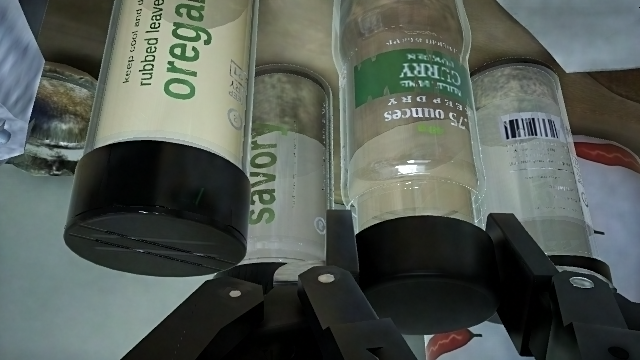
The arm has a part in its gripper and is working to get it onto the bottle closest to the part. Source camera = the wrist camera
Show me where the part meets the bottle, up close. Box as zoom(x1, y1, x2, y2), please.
zoom(280, 100, 540, 360)
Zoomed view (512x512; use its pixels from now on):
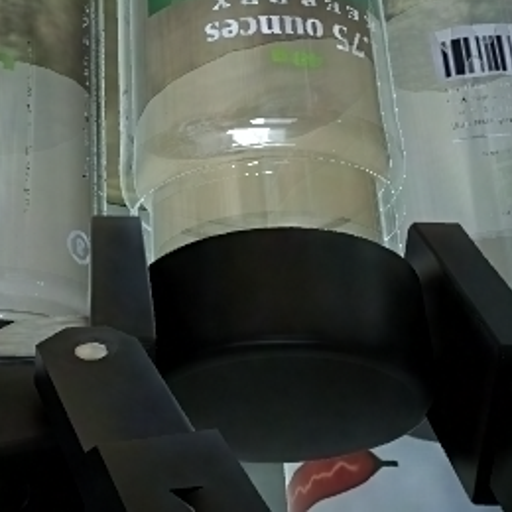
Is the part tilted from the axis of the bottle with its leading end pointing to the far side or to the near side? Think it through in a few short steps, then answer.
Leading end at [272, 300]
10 mm back along its center line: [277, 365]
If it were straight, that would be at [278, 368]
The difference has a component of 2.8 px to the near side
At about 2.22 px/mm, that's 2.8 / 2.22 = 1.3 mm
Its back end leans asin(1.3 / 10) = 7° that way, so its leading end points to the far side
=> Far side
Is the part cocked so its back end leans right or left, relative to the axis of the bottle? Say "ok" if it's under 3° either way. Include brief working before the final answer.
Leading end at [272, 300]
10 mm back along its center line: [277, 365]
If it were straight, that would be at [278, 368]
The difference has a component of 0.6 px left
At about 7.41 px/mm, that's 0.6 / 7.41 = 0.1 mm
Its back end leans asin(0.1 / 10) = 1° that way, so its leading end points right
=> ok
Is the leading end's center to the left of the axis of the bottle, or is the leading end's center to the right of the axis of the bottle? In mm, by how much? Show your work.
Leading end at [272, 300], bottle at [268, 271]
Gap along the axis ≈ 4.3 mm
Pushed straight on, it lands at [270, 271]
Its miss has a component of 1.2 px right
Scale that way ≈ 7.09 px/mm
Offset = 1.2 / 7.09 = 0.2 mm
=> 0.2 mm right
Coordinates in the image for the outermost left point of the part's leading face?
[128, 308]
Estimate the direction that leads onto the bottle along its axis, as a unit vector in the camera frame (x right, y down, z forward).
[0.00, -0.89, 0.46]
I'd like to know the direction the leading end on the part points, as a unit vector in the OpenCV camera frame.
[0.03, -0.82, 0.57]
